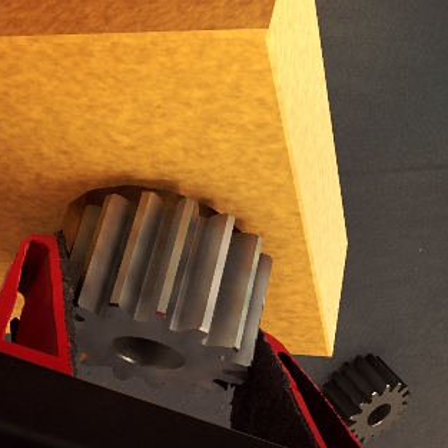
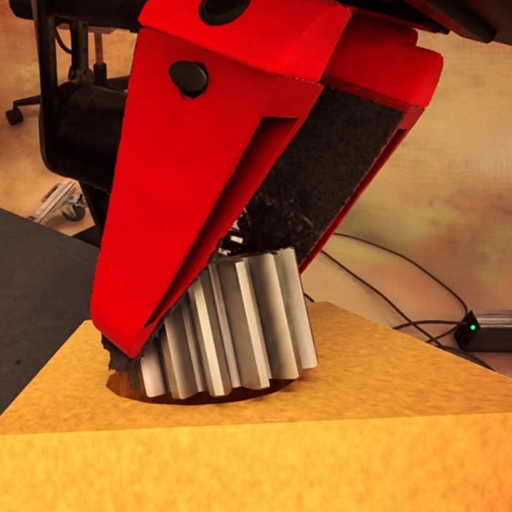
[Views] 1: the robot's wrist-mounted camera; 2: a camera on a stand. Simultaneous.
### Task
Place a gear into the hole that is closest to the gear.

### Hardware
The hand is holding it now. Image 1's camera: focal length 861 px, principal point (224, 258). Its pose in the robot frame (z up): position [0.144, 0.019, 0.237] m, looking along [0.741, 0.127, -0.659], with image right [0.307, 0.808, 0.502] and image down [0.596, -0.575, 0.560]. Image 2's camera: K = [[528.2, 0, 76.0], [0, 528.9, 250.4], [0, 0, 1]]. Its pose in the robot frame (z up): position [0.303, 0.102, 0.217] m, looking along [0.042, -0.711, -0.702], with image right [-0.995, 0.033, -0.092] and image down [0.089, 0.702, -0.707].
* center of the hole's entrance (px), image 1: (157, 250)
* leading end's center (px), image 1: (175, 246)
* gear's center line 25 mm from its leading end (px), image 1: (147, 352)
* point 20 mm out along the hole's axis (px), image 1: (135, 327)
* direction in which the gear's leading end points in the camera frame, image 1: [0.20, -0.86, 0.46]
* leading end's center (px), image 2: (220, 371)
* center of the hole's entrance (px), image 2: (197, 375)
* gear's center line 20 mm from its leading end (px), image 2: (203, 286)
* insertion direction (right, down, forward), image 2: [0.10, 0.99, 0.02]
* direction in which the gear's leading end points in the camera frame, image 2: [0.20, 0.98, -0.04]
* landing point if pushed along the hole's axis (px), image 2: (221, 381)
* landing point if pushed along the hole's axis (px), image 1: (178, 237)
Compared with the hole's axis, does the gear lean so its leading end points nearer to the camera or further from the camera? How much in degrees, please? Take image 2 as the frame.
nearer, 2°
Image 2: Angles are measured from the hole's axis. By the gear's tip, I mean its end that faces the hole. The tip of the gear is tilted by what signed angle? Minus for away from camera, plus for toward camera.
+2°
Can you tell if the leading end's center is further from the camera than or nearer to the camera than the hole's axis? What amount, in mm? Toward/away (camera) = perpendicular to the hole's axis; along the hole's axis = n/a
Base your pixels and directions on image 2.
nearer, 6 mm
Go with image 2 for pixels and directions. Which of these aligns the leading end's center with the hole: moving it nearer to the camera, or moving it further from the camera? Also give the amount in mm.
further, 6 mm
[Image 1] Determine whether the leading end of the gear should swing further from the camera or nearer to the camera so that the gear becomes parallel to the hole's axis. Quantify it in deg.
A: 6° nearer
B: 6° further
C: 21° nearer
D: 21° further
B
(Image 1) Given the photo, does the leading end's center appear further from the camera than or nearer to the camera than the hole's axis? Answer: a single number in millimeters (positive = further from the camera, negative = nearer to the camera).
-7
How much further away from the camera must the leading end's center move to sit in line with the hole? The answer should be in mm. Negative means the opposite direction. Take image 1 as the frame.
7
